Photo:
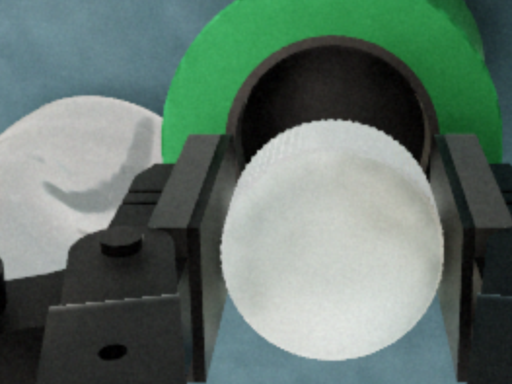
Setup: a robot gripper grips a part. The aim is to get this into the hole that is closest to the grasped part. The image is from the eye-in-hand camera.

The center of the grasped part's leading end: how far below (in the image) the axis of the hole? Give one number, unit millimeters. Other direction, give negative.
+9
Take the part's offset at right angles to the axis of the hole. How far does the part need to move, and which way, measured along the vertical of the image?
9 mm toward the top
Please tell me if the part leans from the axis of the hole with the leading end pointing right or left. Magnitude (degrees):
0 degrees
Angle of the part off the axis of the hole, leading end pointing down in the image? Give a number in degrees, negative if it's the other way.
-5
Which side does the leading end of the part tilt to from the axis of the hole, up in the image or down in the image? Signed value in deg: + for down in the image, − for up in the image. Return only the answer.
-5
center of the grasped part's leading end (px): (333,218)
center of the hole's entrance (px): (332,142)
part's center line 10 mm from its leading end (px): (333,239)
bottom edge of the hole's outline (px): (332,238)
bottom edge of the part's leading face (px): (333,316)
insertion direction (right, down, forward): [-0.02, -0.07, 1.00]
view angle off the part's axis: 18 degrees
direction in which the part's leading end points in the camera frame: [-0.02, -0.15, 0.99]
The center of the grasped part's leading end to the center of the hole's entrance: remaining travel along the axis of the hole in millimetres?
Can't tell exactly from nearly end-on: about 11 to 30 mm. A look from the side would help.
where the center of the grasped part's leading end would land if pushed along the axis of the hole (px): (333,194)
